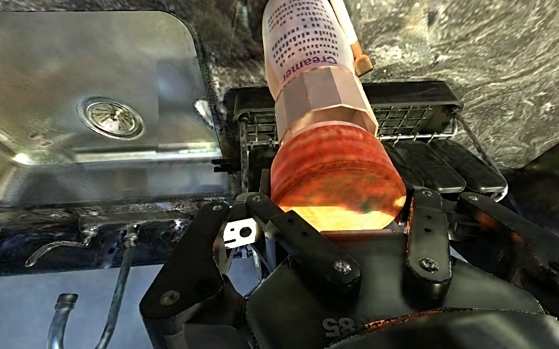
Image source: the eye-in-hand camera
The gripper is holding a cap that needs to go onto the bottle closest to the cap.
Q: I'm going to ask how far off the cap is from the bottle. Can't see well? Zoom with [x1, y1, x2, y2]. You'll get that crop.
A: [200, 60, 400, 260]
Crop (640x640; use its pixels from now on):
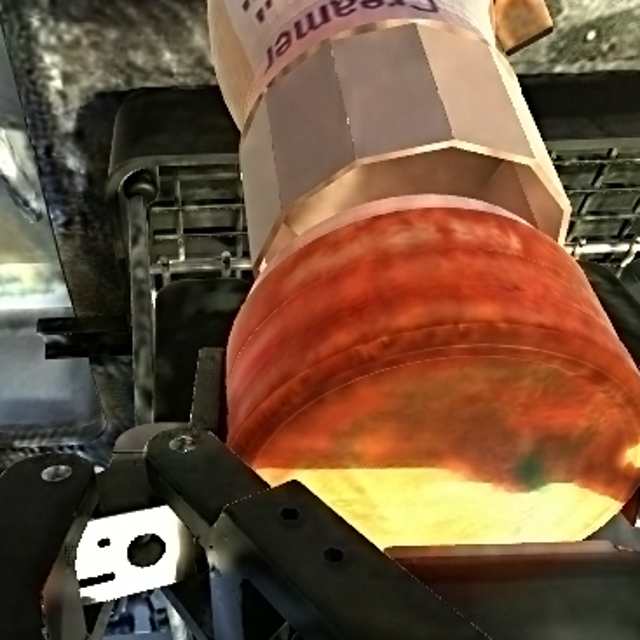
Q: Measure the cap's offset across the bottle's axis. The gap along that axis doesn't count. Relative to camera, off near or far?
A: Far
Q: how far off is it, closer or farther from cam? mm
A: farther, 4 mm
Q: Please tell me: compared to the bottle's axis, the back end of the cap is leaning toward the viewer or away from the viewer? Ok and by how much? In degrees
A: 11° toward
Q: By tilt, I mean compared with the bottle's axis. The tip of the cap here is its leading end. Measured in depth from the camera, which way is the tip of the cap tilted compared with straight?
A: Away from the camera
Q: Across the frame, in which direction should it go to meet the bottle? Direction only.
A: right
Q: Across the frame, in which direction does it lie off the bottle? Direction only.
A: left
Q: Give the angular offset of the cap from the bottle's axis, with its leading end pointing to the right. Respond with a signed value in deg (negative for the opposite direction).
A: 0
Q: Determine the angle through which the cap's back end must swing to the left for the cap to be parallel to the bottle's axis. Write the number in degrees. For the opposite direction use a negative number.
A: 0
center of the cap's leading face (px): [400, 333]
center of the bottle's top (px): [408, 266]
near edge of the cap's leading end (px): [366, 200]
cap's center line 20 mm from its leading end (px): [417, 408]
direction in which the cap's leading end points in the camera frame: [-0.02, -0.72, 0.69]
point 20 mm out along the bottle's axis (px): [429, 344]
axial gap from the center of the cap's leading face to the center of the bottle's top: 13 mm
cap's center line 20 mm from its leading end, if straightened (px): [420, 418]
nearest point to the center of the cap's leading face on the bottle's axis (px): [421, 315]
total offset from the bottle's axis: 6 mm
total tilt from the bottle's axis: 11°
